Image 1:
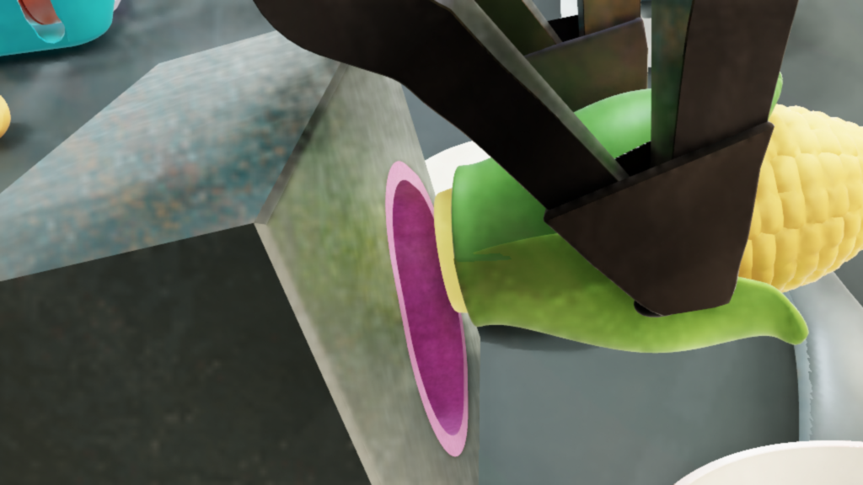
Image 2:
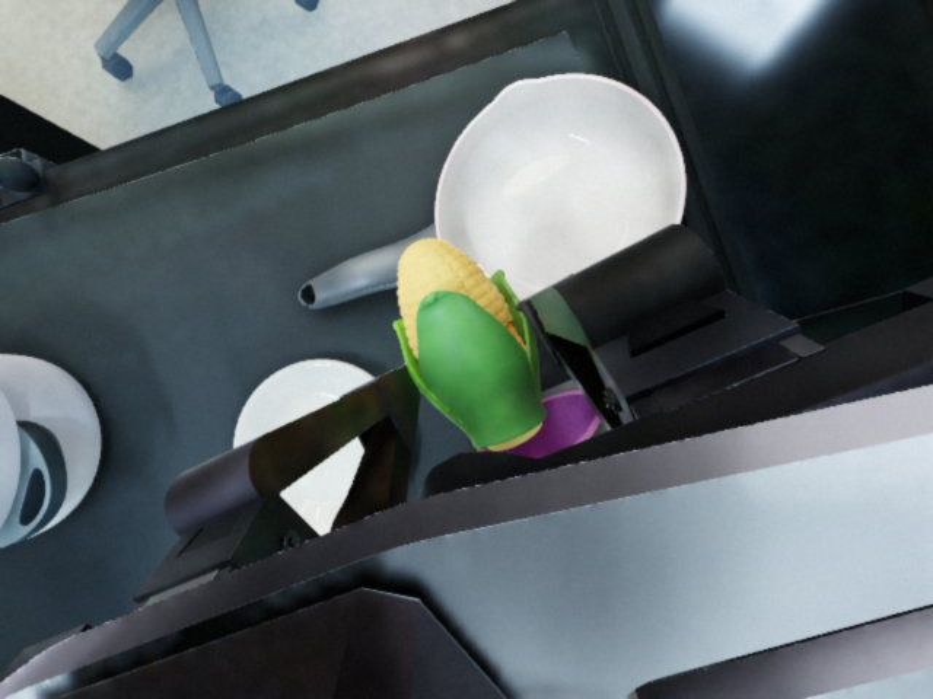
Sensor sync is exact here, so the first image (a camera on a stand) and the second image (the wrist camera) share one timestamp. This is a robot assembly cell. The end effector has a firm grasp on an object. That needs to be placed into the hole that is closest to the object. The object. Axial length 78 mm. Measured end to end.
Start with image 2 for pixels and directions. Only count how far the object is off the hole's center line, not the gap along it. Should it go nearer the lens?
No
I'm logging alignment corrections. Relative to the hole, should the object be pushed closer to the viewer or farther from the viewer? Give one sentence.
It should be pushed farther from the viewer.
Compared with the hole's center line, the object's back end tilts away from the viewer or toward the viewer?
away
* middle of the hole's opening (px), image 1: (433, 303)
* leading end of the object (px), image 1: (445, 252)
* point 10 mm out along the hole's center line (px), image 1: (488, 292)
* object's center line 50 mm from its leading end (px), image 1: (725, 208)
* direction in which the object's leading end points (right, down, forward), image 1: [-0.98, 0.16, 0.15]
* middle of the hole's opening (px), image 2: (540, 426)
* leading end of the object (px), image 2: (514, 434)
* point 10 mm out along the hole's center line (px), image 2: (529, 404)
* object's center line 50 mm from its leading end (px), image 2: (453, 313)
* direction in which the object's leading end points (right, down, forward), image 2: [0.45, 0.89, 0.11]
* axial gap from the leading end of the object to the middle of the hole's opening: 3.0 mm
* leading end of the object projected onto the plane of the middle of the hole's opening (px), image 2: (518, 441)
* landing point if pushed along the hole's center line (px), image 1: (430, 256)
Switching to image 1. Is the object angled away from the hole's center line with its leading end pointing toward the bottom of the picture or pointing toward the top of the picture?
up
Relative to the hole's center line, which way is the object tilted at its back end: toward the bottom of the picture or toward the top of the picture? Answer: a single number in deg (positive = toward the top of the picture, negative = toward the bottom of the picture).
-3
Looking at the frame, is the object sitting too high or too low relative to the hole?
Too high
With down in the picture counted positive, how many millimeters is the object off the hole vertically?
-8.6 mm
